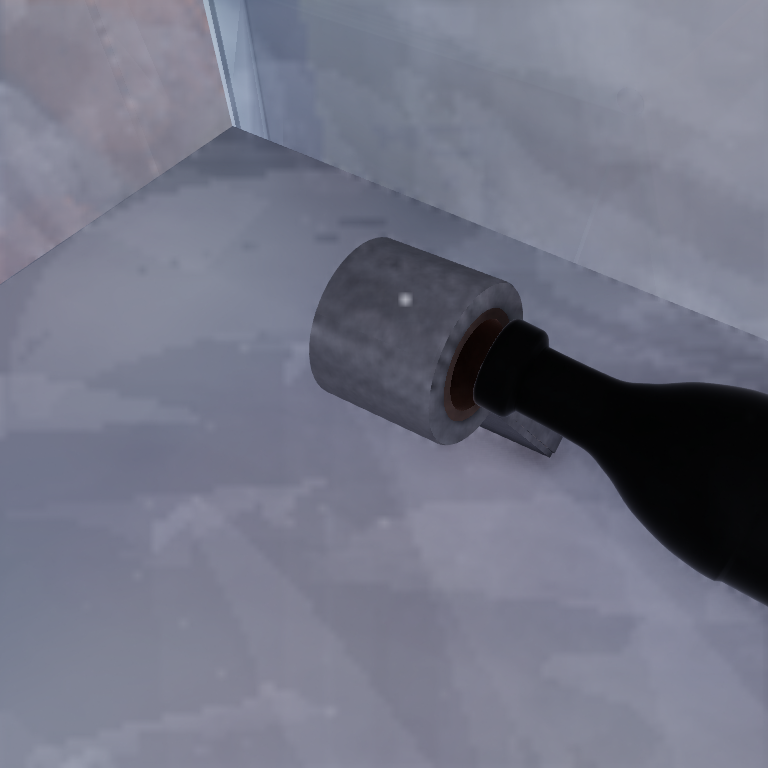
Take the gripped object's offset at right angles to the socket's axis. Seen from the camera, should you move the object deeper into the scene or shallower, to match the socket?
Deeper
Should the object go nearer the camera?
No
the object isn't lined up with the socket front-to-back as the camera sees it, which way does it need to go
back, away from the camera
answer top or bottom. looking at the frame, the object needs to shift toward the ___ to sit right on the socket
bottom
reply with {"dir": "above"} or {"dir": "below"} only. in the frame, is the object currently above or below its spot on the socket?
{"dir": "above"}
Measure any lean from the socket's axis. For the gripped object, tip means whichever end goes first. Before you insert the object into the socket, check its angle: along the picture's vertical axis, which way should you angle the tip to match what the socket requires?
Down
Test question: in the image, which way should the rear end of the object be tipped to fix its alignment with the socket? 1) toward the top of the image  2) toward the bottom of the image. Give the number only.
1
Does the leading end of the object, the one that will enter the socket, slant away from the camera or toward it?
toward
